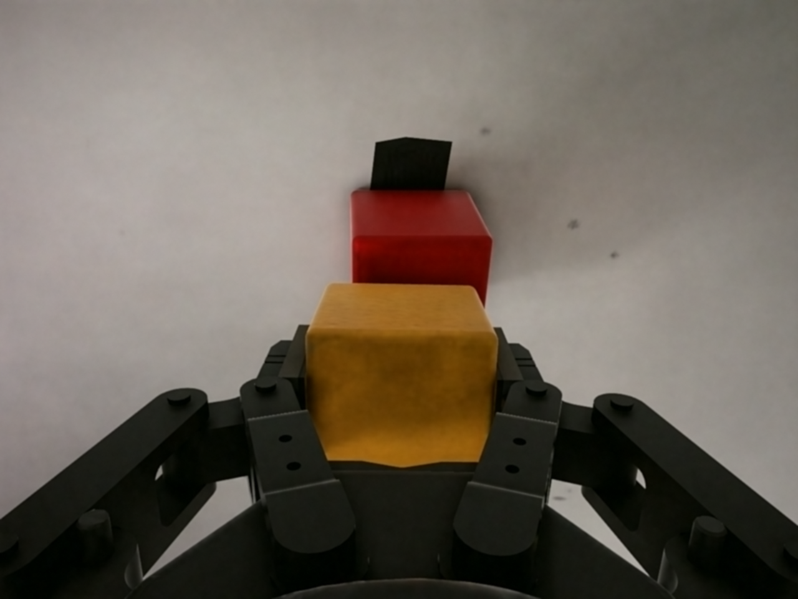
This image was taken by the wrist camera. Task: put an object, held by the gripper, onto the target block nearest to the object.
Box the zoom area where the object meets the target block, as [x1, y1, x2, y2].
[250, 210, 590, 550]
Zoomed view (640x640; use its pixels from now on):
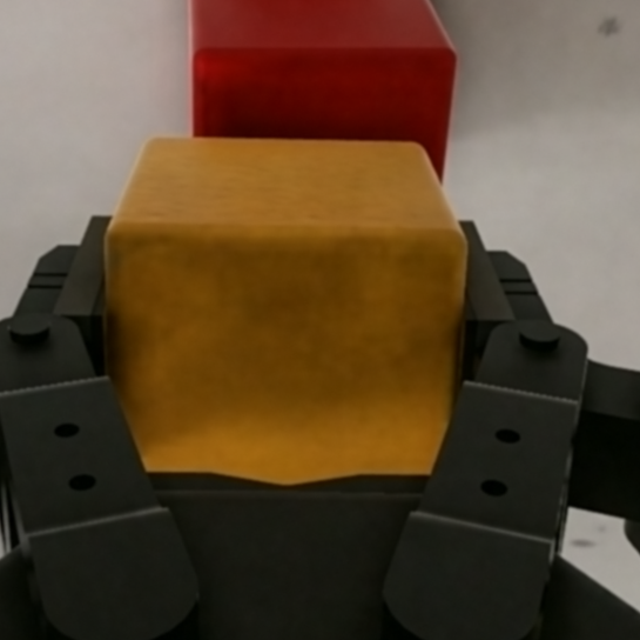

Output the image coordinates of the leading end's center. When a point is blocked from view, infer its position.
(281,268)

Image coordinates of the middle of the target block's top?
(321,172)

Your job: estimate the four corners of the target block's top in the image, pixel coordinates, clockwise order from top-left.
(193,55), (459,54), (433,276), (194,281)

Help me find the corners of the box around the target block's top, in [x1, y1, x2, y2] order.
[193, 54, 459, 281]

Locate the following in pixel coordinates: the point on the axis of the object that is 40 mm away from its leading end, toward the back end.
(282,374)

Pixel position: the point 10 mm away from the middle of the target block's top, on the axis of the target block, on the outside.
(327,201)

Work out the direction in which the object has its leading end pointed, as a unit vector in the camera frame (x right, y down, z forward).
[0.00, -0.28, 0.96]

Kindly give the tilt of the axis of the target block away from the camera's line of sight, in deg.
31°

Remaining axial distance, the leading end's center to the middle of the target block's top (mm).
17.2 mm

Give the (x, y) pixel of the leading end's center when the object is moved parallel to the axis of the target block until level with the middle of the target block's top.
(273,215)

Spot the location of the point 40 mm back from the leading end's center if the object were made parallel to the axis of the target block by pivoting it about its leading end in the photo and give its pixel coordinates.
(303,429)

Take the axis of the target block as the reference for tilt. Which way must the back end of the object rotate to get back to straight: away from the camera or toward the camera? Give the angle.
Away from the camera, 14°

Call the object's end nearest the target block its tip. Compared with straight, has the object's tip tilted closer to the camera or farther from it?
Farther from the camera.

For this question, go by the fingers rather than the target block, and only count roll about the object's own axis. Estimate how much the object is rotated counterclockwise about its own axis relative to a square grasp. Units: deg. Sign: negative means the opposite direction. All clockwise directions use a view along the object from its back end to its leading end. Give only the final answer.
0

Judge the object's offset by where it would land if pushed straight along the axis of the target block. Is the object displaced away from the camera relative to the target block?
Yes

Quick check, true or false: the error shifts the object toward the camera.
False

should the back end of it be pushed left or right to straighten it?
right

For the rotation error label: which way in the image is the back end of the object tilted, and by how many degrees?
Left, 2°

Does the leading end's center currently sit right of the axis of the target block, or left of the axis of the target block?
left
